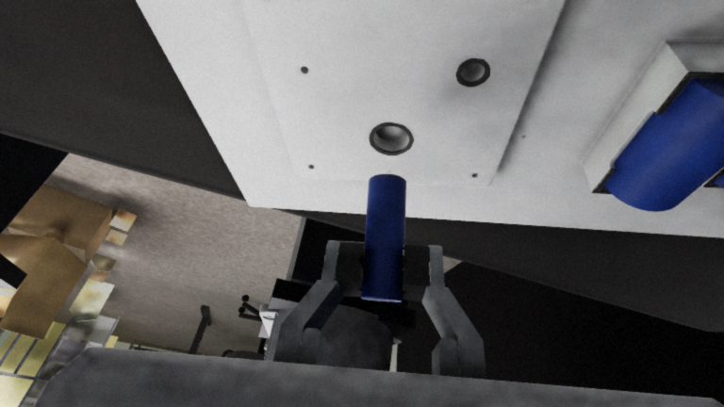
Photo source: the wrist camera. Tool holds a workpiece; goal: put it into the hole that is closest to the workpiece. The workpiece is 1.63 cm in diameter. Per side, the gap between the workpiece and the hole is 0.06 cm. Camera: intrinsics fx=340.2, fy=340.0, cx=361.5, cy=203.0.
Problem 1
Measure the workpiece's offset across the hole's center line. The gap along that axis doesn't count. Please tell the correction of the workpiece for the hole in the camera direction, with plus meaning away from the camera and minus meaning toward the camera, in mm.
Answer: +5.0 mm
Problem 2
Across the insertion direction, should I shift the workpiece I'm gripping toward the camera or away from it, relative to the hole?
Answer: I should shift it away from the camera.
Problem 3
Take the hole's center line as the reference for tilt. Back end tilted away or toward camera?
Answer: away
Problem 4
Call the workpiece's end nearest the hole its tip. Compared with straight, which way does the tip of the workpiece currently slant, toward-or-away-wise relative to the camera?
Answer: Toward the camera
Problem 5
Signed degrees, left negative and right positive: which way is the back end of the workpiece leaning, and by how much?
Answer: +2°
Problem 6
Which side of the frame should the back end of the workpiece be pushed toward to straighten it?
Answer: Left
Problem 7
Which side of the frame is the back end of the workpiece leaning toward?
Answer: Right
